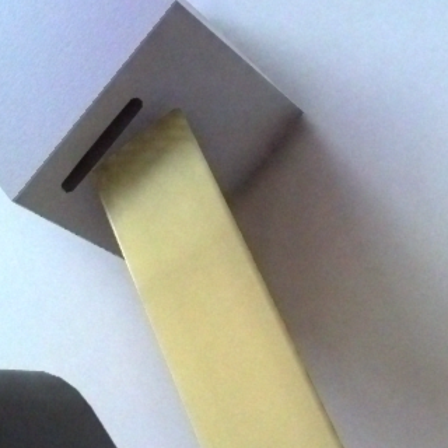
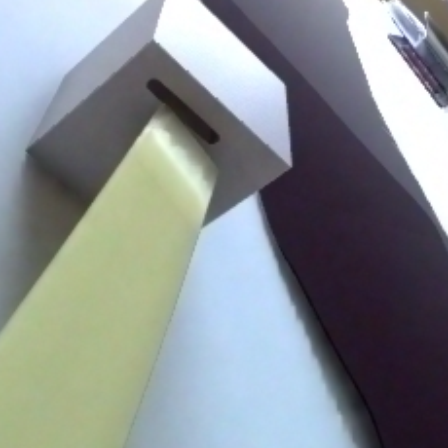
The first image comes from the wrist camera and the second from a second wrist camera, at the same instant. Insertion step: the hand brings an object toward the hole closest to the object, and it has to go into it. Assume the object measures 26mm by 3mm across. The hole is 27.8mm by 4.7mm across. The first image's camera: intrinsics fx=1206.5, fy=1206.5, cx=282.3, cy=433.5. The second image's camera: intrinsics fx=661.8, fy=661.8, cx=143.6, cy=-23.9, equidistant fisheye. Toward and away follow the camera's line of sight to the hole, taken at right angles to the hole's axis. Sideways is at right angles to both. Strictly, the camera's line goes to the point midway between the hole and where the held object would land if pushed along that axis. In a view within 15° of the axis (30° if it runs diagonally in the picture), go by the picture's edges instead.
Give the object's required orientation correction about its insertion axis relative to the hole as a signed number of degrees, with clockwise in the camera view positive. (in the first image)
-5°

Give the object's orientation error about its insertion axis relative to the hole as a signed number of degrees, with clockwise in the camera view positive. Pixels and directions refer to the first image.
5°

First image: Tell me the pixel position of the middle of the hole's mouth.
(101, 145)

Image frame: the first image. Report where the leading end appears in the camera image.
(135, 143)

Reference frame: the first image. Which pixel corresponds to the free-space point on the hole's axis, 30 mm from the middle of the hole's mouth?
(169, 222)

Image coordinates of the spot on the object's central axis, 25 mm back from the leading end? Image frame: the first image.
(169, 219)

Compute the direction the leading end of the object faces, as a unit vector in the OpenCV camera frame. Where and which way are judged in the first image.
[-0.36, -0.79, 0.50]

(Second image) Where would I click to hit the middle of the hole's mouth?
(183, 112)

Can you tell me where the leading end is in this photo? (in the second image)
(189, 140)

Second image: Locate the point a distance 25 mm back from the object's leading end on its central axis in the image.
(173, 175)

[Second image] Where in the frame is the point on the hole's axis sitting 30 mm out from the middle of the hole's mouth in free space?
(172, 174)

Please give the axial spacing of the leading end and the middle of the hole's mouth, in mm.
4.9

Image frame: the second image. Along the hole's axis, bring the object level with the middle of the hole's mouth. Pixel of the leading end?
(190, 130)

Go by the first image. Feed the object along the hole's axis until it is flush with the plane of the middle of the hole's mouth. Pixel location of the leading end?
(125, 131)

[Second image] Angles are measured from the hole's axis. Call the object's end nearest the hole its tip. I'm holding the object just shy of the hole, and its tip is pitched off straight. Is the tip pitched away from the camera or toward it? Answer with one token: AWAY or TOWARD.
AWAY

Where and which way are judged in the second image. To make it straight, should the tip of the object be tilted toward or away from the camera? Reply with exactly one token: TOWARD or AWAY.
TOWARD
